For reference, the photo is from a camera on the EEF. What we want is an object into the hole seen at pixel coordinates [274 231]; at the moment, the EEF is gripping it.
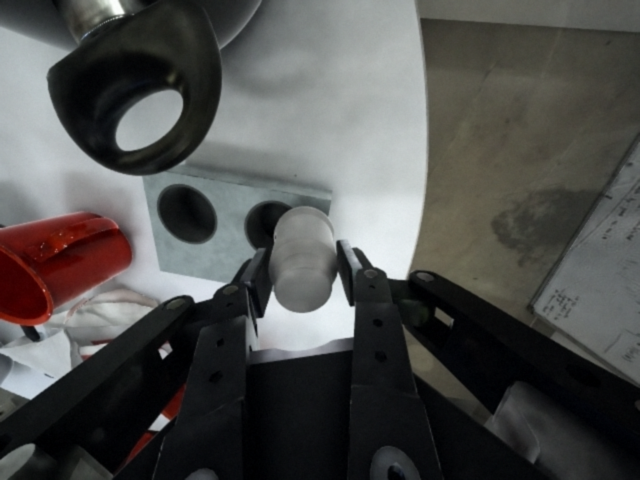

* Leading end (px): [304, 234]
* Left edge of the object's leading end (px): [274, 235]
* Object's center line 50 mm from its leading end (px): [305, 268]
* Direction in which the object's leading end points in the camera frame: [-0.08, -0.39, 0.92]
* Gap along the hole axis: 5.3 mm
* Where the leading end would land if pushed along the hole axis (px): [305, 232]
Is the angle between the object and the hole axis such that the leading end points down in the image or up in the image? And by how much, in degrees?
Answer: 0°
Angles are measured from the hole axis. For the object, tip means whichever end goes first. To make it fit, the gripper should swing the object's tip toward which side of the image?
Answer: Right
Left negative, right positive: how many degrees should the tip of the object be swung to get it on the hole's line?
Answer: 9°
